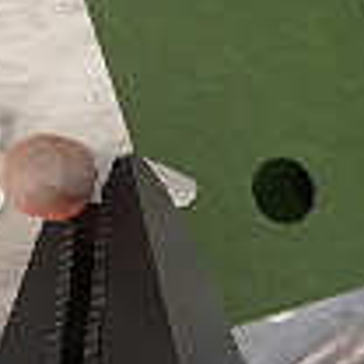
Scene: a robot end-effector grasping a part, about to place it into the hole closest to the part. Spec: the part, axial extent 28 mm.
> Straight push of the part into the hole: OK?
Not yet. Swing the part's back end 6° down in the image and 2° toward the camera, pivoting on its leading end. Move the part 3.2 mm toward the camera. Then slide it straight in.
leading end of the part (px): (183, 193)
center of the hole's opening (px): (282, 190)
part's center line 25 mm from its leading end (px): (45, 168)
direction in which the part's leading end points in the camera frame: [0.45, 0.06, 0.89]
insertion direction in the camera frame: [0.40, -0.03, 0.91]
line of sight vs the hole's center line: 15°
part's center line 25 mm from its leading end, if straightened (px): (61, 203)
